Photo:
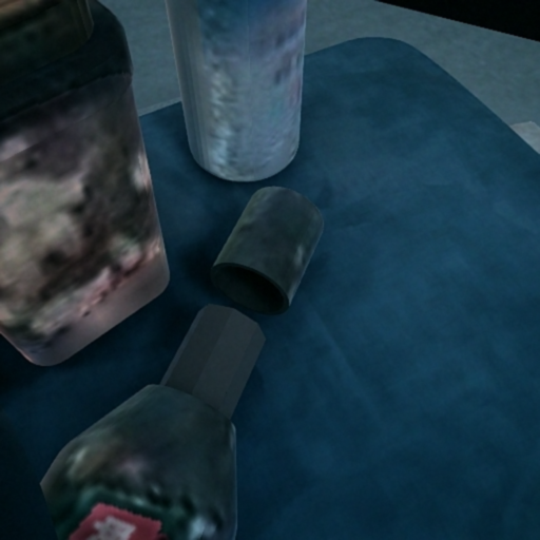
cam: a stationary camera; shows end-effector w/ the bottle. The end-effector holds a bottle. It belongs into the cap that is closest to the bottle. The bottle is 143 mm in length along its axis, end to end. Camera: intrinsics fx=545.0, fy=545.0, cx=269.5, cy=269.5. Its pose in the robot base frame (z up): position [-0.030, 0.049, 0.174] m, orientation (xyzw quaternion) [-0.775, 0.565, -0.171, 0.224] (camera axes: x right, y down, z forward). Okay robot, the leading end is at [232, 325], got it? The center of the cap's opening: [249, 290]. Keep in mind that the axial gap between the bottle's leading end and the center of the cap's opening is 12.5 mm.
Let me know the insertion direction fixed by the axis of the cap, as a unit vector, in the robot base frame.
[1.00, -0.08, 0.00]

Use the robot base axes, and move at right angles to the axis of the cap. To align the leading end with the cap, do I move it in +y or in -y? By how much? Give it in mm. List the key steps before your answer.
Move right ≈ -0.2 mm, along [-0.08, -0.97, -0.25]
Move away from the camera ≈ -1.6 mm, along [0.02, 0.25, -0.97]
y: -0.2 × -0.97 + -1.6 × 0.25 = -0.2 mm
Answer: 0.2 mm -y

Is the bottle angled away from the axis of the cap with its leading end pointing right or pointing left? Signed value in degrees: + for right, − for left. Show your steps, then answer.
Leading end at [232, 325]
50 mm back along its center line: [153, 483]
If it were straight, that would be at [152, 483]
The difference has a component of 0.5 px right
At about 3.85 px/mm, that's 0.5 / 3.85 = 0.1 mm
Its rear end leans asin(0.1 / 50) = 0° that way
Answer: 0

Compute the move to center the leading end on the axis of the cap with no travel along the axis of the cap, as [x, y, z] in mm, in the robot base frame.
[0.0, -0.2, 1.6]

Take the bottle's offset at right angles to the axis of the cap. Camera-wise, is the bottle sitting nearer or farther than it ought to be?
farther

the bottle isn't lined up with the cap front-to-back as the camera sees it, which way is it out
back, away from the camera

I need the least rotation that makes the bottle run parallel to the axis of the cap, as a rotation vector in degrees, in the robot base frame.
[0, -1, 0]

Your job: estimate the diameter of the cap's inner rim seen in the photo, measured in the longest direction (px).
75

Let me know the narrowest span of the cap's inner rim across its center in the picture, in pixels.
35

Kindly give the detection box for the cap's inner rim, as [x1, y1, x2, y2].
[215, 266, 284, 312]

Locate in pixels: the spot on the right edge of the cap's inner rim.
[283, 307]

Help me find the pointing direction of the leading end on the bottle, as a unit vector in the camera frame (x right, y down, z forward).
[0.37, -0.77, 0.52]

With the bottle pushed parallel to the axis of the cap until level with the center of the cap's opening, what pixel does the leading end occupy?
[248, 292]

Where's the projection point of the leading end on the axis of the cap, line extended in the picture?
[232, 322]

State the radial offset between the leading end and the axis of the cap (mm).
1.6
